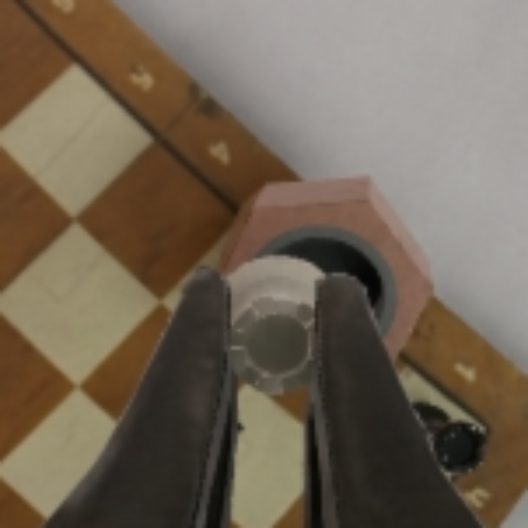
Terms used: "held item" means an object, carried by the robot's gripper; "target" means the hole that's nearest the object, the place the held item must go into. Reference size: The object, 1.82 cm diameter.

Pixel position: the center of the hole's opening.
(318, 299)

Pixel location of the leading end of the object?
(277, 321)

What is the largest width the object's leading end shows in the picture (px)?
135

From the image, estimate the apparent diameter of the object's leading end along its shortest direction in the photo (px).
129

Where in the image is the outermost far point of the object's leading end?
(262, 384)

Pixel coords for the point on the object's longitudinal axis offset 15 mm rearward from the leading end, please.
(277, 334)

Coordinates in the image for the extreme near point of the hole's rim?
(333, 239)

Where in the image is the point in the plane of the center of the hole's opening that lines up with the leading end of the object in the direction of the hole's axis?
(299, 249)

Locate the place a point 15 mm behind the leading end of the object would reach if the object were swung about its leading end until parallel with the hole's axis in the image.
(264, 364)

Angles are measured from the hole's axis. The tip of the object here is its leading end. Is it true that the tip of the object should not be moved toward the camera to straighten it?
No

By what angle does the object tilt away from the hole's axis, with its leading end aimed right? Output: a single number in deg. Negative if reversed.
-3

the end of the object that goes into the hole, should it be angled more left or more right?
right

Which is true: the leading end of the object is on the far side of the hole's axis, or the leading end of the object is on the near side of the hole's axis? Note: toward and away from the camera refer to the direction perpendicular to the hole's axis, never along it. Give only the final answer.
near side

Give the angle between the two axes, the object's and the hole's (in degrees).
16
